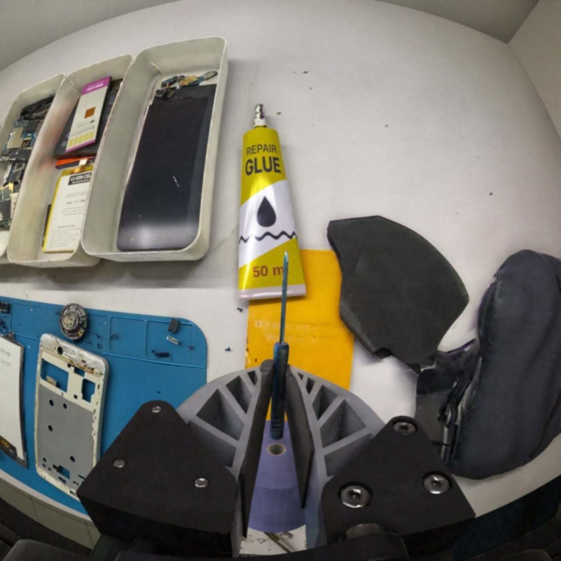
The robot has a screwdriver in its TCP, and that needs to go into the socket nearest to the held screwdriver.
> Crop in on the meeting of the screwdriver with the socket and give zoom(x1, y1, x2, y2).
zoom(220, 370, 320, 470)
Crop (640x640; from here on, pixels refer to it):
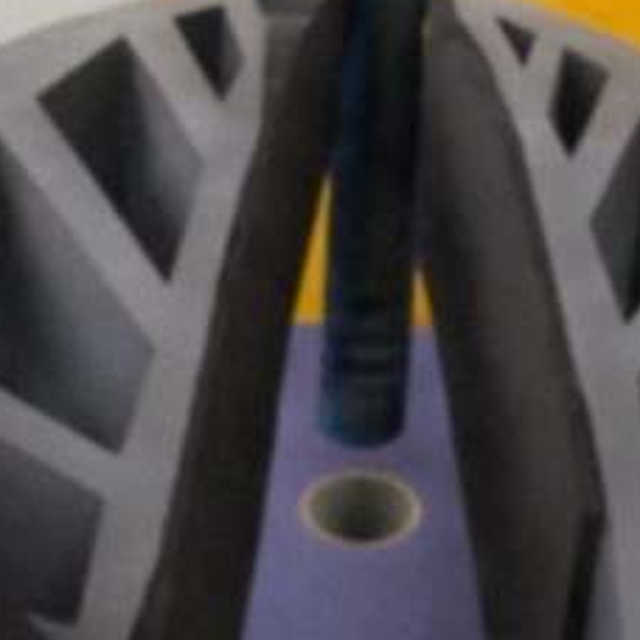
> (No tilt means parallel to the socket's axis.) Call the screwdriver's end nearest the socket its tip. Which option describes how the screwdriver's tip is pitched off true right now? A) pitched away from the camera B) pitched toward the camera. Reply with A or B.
B
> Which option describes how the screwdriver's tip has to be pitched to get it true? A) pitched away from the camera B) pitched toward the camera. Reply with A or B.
A
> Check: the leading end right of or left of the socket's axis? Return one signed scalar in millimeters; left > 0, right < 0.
0
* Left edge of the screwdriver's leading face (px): (316, 425)
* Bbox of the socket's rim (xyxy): [308, 476, 412, 542]
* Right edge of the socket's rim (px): (413, 511)
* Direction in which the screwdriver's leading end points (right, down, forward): [-0.05, 0.99, 0.09]
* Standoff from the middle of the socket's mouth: 8 mm
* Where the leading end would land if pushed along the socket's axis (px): (356, 505)
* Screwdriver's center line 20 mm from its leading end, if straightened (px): (375, 194)
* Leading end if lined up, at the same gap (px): (365, 431)
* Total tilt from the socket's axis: 3 deg
